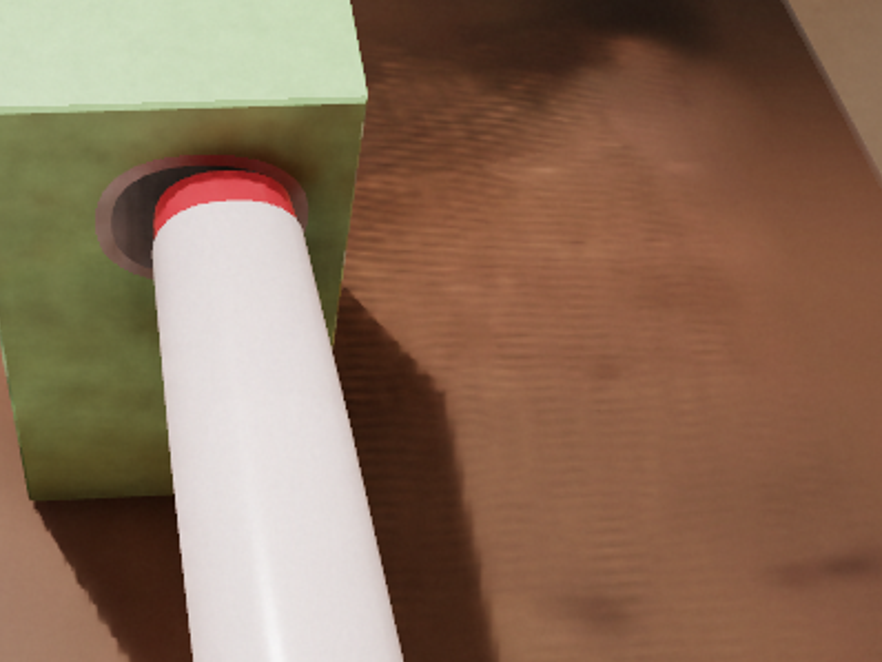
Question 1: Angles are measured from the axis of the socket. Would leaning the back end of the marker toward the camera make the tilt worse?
Yes
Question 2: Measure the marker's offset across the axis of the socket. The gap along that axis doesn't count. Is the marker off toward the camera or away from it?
toward
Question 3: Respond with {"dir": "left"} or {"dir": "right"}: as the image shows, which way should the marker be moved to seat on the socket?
{"dir": "left"}
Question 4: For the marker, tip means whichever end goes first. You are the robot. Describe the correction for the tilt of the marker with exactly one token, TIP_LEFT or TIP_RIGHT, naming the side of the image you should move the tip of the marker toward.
TIP_RIGHT
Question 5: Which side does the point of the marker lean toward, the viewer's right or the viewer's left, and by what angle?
The viewer's left, 3°
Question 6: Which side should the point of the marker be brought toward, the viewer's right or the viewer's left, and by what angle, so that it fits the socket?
The viewer's right, 3°
